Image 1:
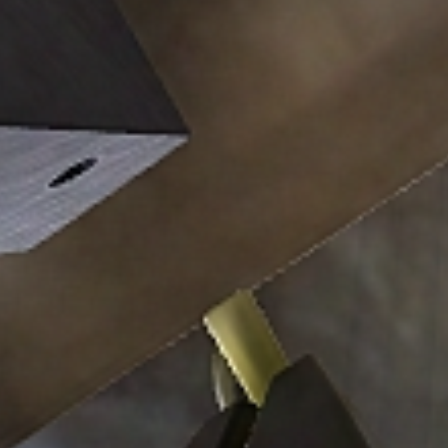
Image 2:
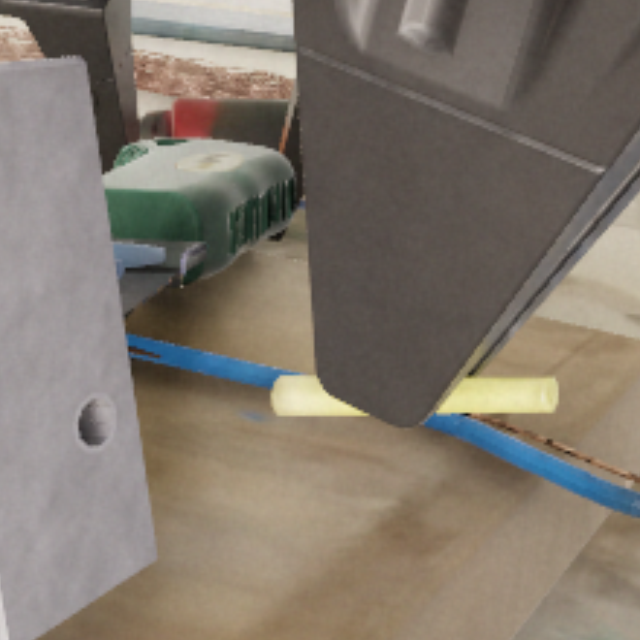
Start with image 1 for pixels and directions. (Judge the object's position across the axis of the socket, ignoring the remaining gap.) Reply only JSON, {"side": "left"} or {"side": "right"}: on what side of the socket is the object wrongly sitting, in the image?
{"side": "right"}
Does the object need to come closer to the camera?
No.
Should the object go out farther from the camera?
Yes
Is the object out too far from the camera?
No
